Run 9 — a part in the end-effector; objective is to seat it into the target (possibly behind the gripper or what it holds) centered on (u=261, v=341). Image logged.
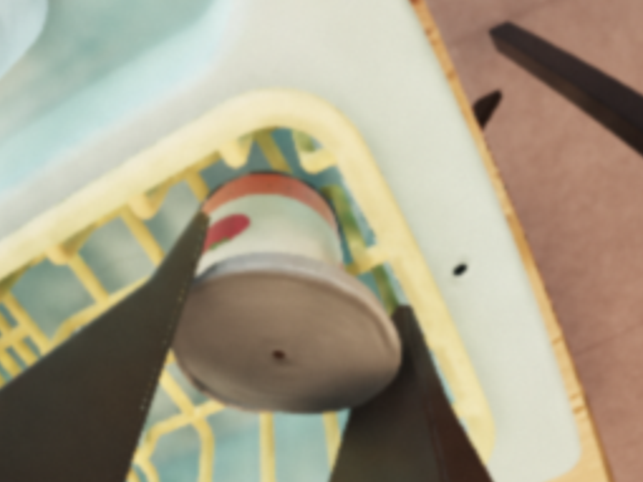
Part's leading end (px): x=286, y=323
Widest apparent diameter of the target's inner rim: 174 px
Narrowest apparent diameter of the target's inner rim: 144 px
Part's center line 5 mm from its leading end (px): x=282, y=343
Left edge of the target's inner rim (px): x=174, y=341
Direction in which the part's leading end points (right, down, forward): [0.17, -0.76, 0.62]
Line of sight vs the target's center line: 34.0°
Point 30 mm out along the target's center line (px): x=259, y=423
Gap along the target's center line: 22.7 mm
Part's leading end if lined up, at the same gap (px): x=260, y=401
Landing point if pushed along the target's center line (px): x=284, y=269
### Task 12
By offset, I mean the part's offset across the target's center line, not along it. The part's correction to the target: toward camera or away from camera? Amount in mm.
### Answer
Away from camera, 19.7 mm.
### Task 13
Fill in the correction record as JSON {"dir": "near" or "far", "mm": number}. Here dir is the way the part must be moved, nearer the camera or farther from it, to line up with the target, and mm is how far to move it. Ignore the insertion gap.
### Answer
{"dir": "far", "mm": 19.7}
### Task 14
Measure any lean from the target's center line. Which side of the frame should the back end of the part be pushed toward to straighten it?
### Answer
Right
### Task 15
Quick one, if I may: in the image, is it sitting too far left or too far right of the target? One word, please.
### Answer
right
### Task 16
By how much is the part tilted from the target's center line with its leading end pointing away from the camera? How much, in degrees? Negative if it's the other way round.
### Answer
-19.8
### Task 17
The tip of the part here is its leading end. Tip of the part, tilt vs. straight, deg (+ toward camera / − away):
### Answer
19.8°
